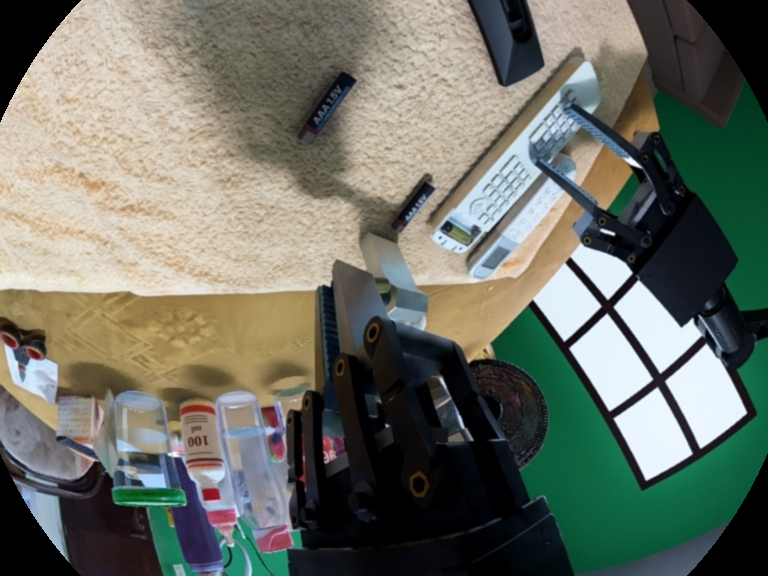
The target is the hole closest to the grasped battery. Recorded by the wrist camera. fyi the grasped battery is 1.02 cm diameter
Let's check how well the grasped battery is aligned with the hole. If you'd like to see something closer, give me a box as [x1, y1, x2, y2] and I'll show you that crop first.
[340, 240, 440, 340]
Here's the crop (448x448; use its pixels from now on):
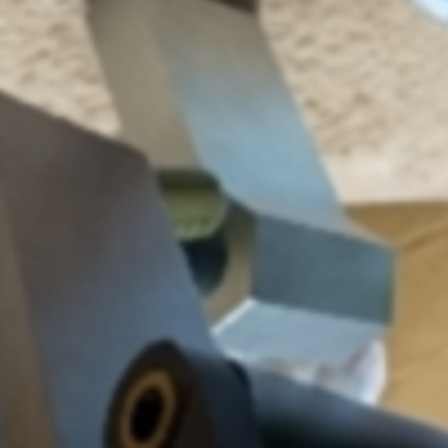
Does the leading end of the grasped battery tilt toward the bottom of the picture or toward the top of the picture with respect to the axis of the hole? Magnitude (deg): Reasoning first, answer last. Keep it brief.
Leading end at [199, 201]
10 mm back along its center line: [155, 203]
If it were straight, that would be at [147, 189]
The difference has a component of 12.2 px toward the bottom of the picture
At about 7.18 px/mm, that's 12.2 / 7.18 = 1.7 mm
Its back end leans asin(1.7 / 10) = 10° that way, so its leading end points toward the top of the picture
Final answer: up, 10°
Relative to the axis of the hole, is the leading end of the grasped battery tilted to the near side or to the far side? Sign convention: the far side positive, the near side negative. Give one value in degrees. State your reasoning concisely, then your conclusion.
If it were straight, the grasped battery would be seen about 48° from end-on
It's seen about 37° from end-on
Its back end leans 48 - 37 = 11° to the near side, so its leading end points to the far side
Final answer: 11
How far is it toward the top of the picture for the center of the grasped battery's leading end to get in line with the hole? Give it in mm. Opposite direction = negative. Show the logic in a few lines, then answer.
Leading end at [199, 201], hole at [200, 261]
Gap along the axis ≈ 2.5 mm
Pushed straight in, it lands at [211, 205]
Its miss has a component of 57.5 px toward the top of the picture
Scale that way ≈ 6.84 px/mm
Offset = 57.5 / 6.84 = 8.4 mm
Final answer: -8.4
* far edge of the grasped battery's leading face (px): [171, 197]
